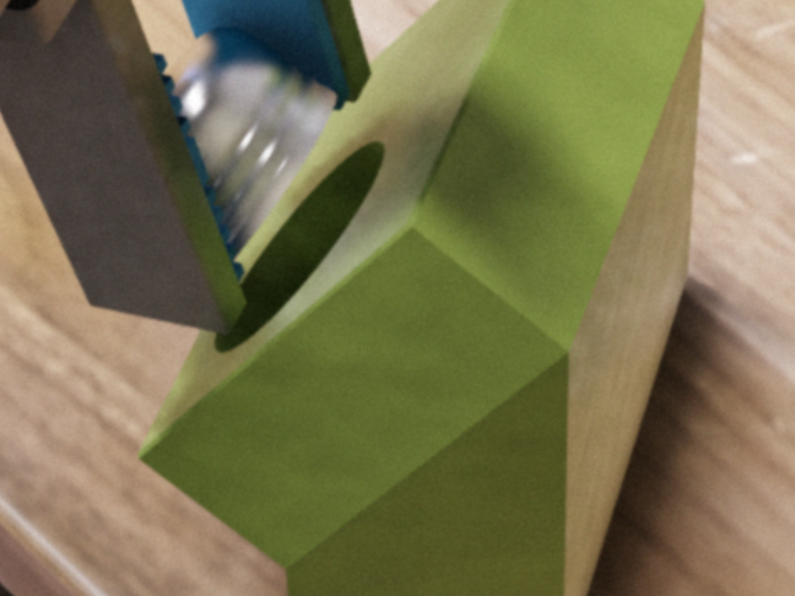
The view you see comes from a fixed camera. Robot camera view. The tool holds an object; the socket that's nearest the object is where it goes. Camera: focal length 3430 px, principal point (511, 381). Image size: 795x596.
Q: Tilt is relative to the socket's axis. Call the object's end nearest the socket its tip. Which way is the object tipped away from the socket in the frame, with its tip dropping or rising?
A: rising
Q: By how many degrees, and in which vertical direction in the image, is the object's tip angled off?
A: 3° up
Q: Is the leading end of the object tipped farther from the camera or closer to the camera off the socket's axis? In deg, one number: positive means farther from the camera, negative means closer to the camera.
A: -4
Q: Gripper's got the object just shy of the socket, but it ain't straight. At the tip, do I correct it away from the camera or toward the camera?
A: Away
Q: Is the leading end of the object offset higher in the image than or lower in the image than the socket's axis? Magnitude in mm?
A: 3.5 mm higher
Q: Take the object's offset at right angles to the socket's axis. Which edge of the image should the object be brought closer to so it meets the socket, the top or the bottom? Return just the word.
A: bottom
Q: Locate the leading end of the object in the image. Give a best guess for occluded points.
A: (267, 190)
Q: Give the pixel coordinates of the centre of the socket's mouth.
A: (298, 246)
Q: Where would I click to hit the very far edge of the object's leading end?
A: (256, 181)
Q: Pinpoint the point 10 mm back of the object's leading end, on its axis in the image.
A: (209, 150)
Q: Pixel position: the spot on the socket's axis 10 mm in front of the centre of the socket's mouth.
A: (244, 203)
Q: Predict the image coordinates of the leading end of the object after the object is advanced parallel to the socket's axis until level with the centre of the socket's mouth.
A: (316, 228)
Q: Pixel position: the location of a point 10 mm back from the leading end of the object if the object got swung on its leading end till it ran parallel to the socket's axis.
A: (212, 147)
